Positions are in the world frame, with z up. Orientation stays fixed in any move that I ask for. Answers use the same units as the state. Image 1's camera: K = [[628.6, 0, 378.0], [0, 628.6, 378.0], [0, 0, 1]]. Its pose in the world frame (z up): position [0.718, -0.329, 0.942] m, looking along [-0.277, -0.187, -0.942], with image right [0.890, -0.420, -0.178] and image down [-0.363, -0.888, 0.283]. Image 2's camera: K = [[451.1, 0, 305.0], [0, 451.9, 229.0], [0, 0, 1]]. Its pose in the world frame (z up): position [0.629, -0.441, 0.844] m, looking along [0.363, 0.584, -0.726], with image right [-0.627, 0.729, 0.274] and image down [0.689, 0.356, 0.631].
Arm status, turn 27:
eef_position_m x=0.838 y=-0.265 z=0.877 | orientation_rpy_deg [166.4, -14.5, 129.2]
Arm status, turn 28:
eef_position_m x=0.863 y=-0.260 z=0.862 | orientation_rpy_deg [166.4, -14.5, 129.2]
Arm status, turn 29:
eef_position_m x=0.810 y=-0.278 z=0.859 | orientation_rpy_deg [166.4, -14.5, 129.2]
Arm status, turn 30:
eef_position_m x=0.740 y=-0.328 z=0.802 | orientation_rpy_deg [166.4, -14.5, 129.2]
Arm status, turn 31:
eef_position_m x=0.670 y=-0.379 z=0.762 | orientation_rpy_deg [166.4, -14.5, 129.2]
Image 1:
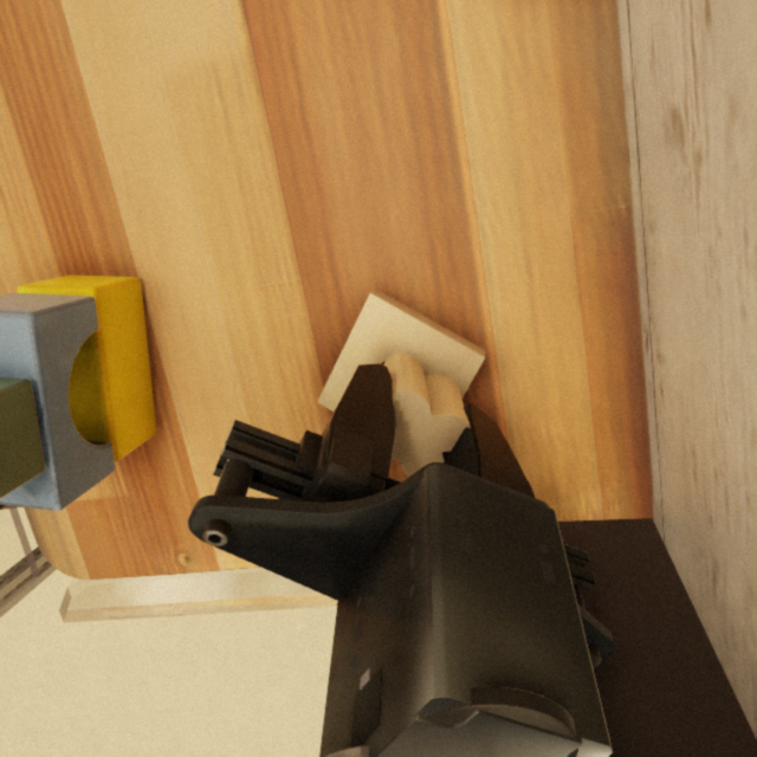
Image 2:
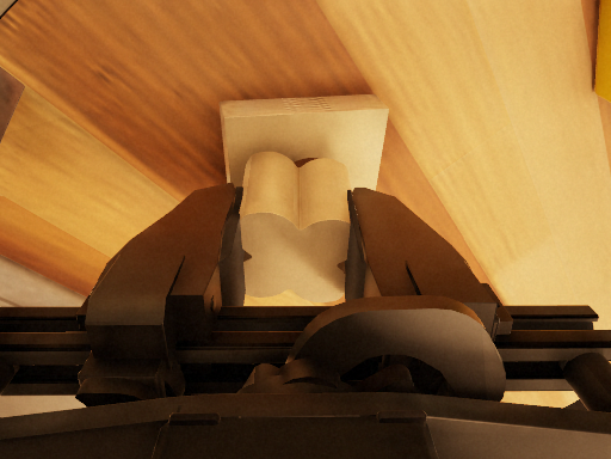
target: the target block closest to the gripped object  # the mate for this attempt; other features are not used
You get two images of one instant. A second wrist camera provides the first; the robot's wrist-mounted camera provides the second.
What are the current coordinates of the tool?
x=0.670 y=-0.379 z=0.762
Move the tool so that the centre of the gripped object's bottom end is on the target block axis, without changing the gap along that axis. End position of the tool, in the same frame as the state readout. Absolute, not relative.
x=0.667 y=-0.374 z=0.762
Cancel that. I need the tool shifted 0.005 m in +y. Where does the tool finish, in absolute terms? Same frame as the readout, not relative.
x=0.670 y=-0.374 z=0.762
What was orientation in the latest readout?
[166.4, -14.5, 129.2]
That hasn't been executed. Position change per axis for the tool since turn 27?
x=-0.168 y=-0.114 z=-0.115
